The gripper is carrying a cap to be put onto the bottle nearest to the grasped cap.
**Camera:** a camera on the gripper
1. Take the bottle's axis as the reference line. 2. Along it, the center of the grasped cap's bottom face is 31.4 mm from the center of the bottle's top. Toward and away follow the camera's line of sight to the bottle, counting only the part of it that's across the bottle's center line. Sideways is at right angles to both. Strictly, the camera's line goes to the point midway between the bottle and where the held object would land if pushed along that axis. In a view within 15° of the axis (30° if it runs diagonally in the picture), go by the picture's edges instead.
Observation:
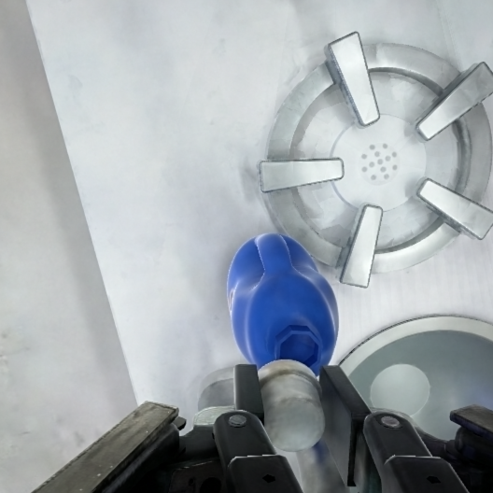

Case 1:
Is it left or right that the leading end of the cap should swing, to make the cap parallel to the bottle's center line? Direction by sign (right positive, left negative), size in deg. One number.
0
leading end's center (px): [283, 391]
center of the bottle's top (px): [299, 352]
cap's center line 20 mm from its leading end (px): [292, 419]
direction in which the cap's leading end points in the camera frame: [-0.01, -0.22, 0.98]
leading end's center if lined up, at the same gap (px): [313, 384]
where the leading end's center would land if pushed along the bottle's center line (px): [274, 359]
